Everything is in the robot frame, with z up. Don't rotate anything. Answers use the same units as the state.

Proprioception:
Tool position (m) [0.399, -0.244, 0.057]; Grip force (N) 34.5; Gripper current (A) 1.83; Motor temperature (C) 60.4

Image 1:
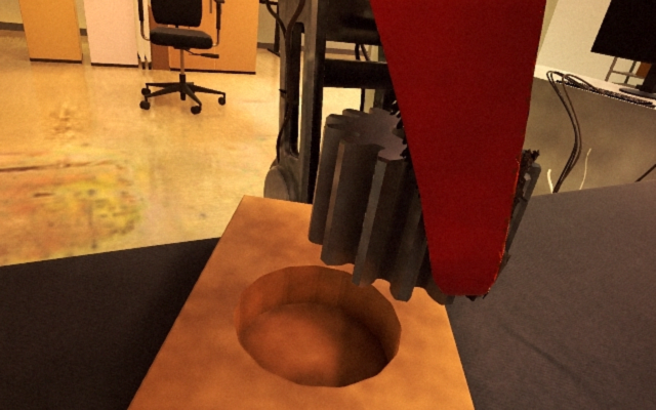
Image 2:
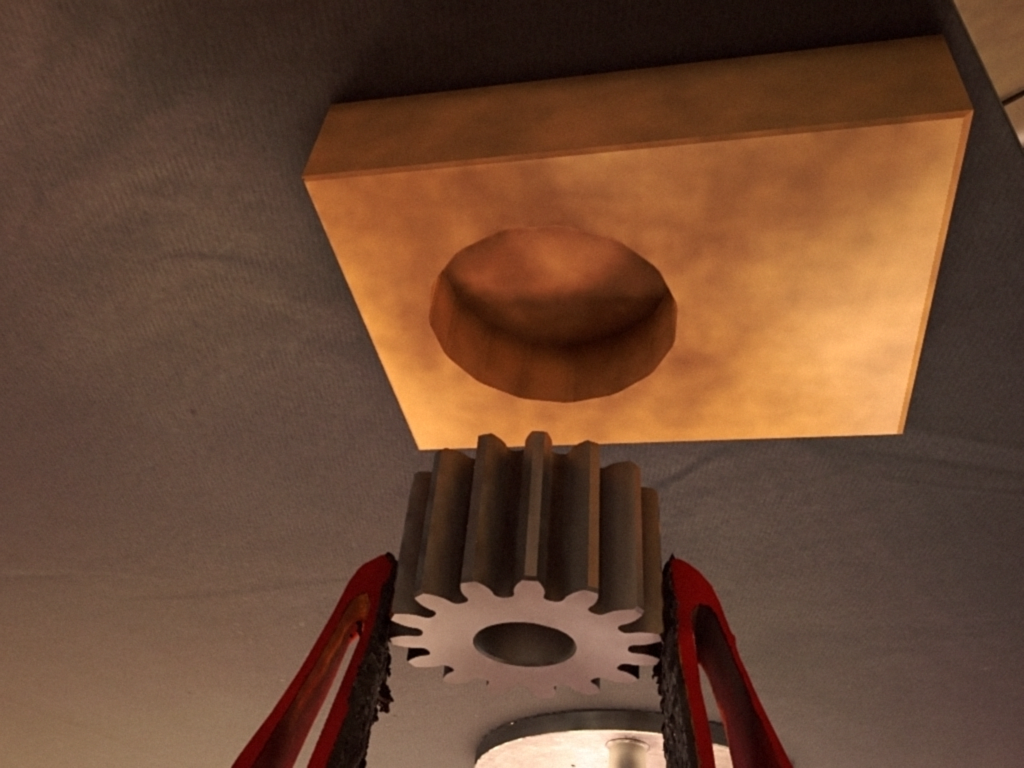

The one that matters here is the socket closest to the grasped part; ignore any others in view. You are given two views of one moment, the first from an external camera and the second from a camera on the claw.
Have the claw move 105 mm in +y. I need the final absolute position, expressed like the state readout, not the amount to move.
[0.399, -0.139, 0.057]
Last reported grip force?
34.5 N
